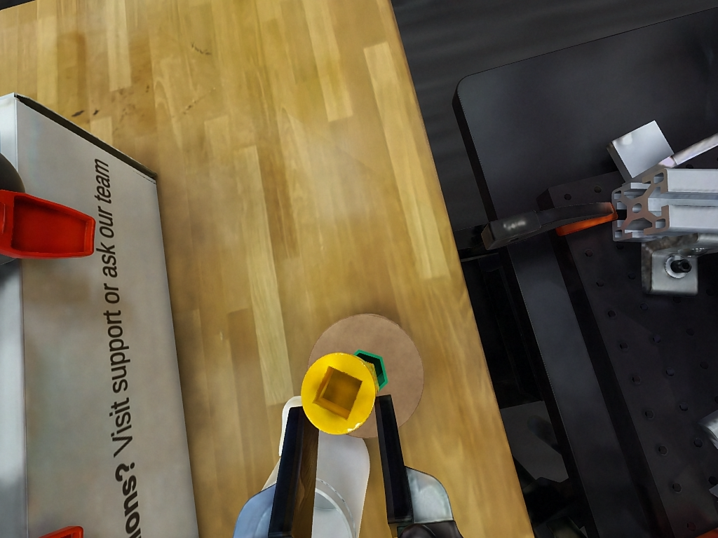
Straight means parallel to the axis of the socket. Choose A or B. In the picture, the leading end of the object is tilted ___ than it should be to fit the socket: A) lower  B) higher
A
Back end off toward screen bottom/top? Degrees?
Toward screen top, 10°
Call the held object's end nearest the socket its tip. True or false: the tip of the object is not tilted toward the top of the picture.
True
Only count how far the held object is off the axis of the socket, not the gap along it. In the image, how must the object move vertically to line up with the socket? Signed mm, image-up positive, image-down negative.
-1.8 mm
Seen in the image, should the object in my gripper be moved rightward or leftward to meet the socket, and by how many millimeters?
Rightward, 3.0 mm
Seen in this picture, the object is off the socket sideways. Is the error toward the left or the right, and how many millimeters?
Toward the left, 3.0 mm
